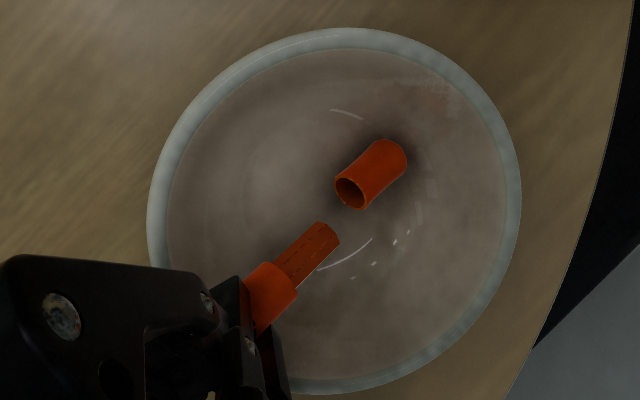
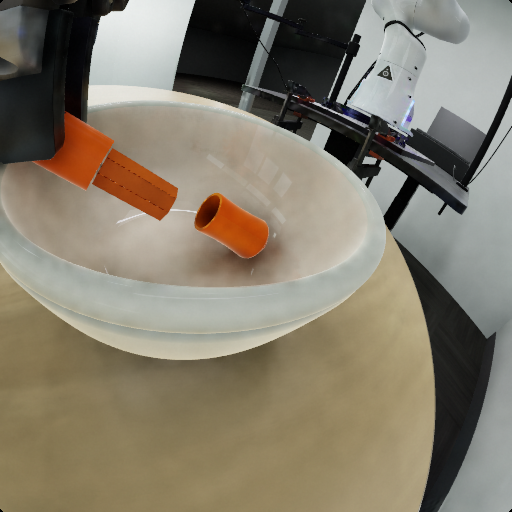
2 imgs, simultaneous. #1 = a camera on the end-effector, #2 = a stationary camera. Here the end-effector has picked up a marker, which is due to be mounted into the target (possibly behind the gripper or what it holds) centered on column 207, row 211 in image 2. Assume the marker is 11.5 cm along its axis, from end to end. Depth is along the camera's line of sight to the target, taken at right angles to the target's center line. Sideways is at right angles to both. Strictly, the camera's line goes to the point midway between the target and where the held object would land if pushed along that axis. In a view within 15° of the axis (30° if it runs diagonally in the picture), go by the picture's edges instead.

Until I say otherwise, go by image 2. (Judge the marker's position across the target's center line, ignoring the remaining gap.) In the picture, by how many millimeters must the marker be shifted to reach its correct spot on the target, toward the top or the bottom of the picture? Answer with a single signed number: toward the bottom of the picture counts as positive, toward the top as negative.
-5.2 mm
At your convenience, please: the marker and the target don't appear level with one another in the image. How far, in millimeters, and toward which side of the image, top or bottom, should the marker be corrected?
Toward the top, 5.2 mm
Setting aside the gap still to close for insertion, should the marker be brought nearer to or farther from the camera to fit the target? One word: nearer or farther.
farther
